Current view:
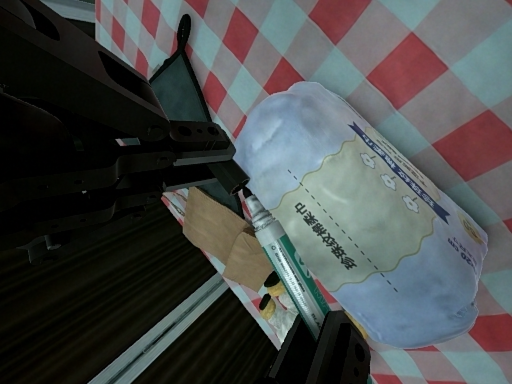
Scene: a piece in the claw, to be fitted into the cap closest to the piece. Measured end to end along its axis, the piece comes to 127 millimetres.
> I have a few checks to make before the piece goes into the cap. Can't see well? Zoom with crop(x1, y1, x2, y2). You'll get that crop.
crop(210, 140, 310, 240)
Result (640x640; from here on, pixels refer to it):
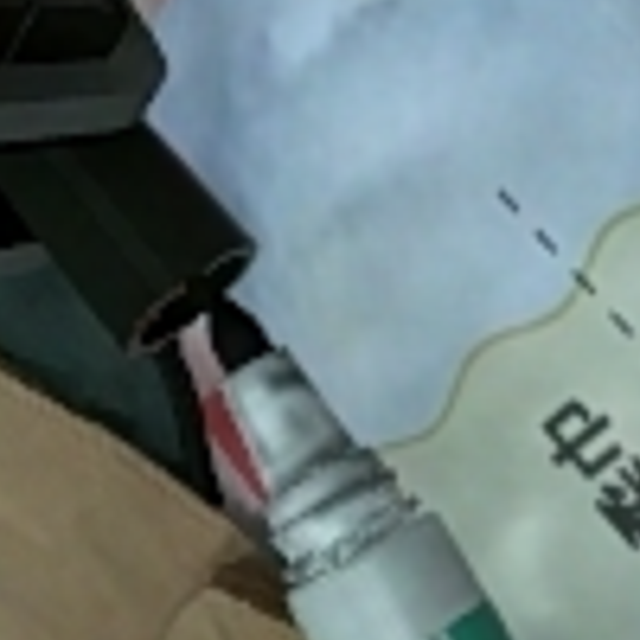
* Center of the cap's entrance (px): (193, 300)
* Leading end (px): (212, 296)
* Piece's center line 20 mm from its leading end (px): (322, 485)
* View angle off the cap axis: 78°
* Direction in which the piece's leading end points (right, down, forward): [-0.50, -0.85, 0.14]
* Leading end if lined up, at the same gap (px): (203, 312)
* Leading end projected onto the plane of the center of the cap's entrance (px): (202, 283)

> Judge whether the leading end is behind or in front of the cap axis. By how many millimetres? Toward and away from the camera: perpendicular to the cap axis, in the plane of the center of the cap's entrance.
Can't tell exactly from this view: somewhere between 9.0 mm in front and 3.0 mm behind. I'd look again from closer, or from another side.

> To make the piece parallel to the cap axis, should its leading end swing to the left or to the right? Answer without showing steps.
Left

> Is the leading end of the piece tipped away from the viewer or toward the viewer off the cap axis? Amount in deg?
1° toward
